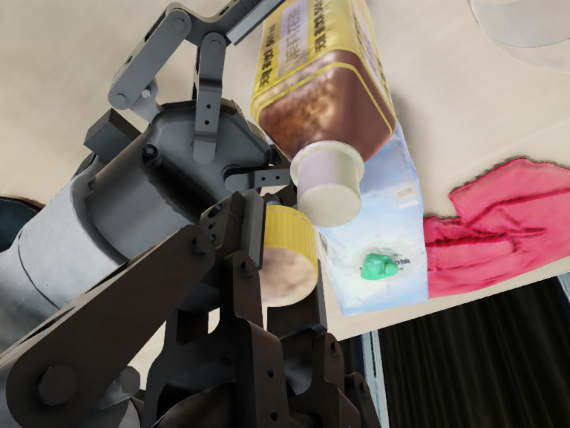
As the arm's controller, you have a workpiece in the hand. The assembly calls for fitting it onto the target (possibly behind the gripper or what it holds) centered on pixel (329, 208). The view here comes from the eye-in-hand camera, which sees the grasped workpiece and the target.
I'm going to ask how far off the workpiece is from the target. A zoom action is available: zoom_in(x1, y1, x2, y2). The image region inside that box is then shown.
zoom_in(120, 80, 390, 350)
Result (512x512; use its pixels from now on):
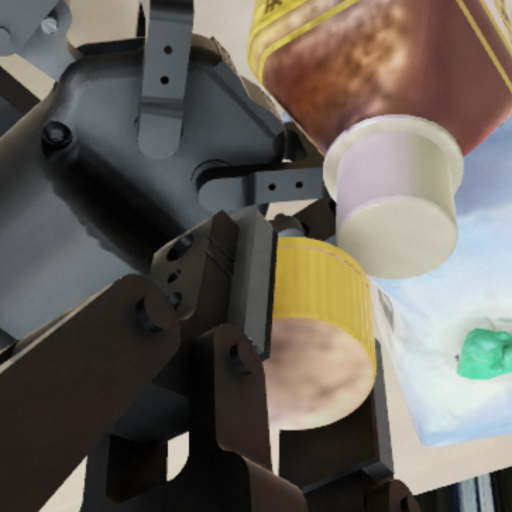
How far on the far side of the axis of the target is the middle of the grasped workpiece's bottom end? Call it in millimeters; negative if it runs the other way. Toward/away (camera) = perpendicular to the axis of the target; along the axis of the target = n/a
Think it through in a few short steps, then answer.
Leading end at (293, 297), target at (396, 242)
Gap along the axis ≈ 10.9 mm
Pushed straight on, it lands at (295, 258)
Its miss has a component of 16.1 px farther from the camera
Scale that way ≈ 3.15 px/mm
Offset = 16.1 / 3.15 = 5.1 mm
Answer: +5.1
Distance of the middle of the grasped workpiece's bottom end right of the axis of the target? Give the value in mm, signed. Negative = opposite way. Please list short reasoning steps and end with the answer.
Leading end at (293, 297), target at (396, 242)
Gap along the axis ≈ 10.9 mm
Pushed straight on, it lands at (295, 258)
Its miss has a component of 100.8 px left
Scale that way ≈ 4.71 px/mm
Offset = 100.8 / 4.71 = 21.4 mm
Answer: -21.4
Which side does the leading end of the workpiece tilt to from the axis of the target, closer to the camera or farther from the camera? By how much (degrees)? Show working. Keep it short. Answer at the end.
If it were straight, the workpiece would be seen about 52° from end-on
It's seen about 42° from end-on
Its back end leans 52 - 42 = 10° closer to the camera, so its leading end points farther from the camera
Answer: 10 degrees farther
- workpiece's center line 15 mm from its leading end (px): (291, 350)
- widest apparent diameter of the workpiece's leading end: 155 px
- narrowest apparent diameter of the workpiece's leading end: 116 px
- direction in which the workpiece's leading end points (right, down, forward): [0.00, -0.62, 0.78]
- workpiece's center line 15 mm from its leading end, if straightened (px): (289, 358)
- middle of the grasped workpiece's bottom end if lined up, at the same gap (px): (398, 282)
